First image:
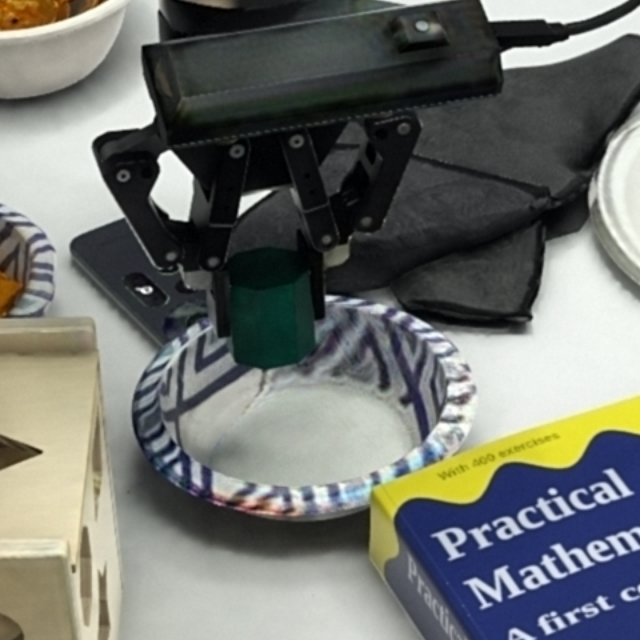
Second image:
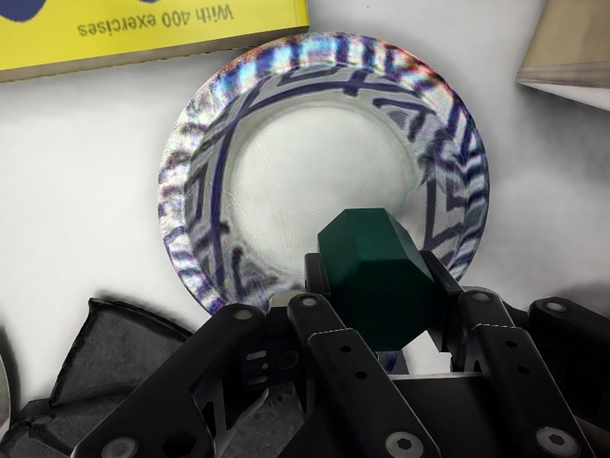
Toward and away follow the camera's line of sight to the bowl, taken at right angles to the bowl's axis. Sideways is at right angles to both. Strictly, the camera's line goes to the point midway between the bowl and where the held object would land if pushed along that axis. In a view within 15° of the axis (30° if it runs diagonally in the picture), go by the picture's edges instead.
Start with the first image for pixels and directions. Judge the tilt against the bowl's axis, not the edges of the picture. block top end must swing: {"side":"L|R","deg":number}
{"side":"R","deg":1.6}

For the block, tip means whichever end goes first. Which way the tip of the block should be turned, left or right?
It should be turned to the left.

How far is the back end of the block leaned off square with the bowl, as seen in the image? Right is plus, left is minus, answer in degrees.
-1.6°

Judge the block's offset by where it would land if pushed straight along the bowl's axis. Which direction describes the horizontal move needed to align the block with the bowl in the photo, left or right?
Right

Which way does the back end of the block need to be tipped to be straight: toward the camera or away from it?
The back end needs to be tipped toward the camera.

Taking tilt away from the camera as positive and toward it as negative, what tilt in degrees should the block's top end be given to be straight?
-8.2°

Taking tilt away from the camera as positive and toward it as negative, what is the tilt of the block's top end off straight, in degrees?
+8.2°

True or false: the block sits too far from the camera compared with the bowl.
True
